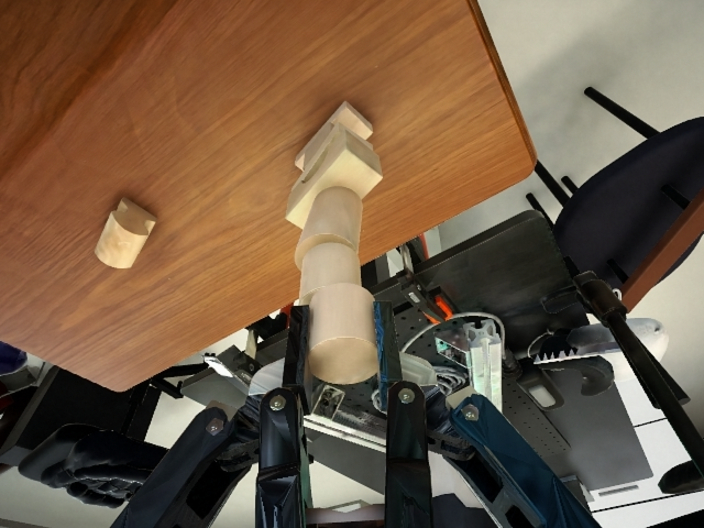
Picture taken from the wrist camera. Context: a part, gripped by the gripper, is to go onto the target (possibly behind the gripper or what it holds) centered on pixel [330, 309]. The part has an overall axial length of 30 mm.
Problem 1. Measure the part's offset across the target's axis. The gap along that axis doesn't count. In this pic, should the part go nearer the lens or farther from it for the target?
Farther

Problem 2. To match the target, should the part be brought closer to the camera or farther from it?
Farther

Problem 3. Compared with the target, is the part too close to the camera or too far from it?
Too close

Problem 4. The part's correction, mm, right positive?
-5.2 mm

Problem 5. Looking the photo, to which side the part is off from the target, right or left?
Right

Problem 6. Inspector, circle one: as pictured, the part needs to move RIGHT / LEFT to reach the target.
Left

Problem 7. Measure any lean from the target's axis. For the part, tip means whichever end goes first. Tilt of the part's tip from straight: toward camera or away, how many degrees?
Away, 3°

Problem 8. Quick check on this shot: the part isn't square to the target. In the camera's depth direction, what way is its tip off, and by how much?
Away from the camera, 3°

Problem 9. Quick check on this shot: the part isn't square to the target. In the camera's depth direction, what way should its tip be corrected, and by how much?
Toward the camera, 3°
